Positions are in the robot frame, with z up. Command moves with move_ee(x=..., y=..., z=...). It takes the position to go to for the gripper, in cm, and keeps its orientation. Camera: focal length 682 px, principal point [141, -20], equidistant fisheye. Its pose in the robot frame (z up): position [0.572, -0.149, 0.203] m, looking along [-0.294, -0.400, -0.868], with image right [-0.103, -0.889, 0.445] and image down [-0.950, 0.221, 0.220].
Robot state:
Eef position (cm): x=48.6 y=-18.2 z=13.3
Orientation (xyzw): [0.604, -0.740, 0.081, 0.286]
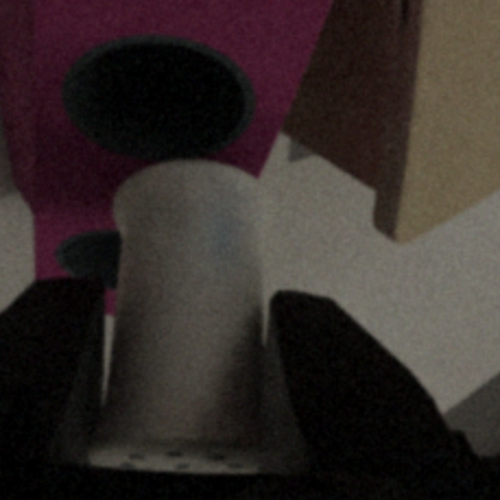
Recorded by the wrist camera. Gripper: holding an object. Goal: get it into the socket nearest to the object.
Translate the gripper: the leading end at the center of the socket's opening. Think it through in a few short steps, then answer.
Now at x=48.6 y=-18.2 z=13.3
Move by x=2.1 y=0.3 z=-0.4
x: 48.6 + 2.1 = 50.7
y: -18.2 + 0.3 = -17.9
z: 13.3 - 0.4 = 12.9
=> move_ee(x=50.7, y=-17.9, z=12.9)
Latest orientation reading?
[0.604, -0.740, 0.081, 0.286]
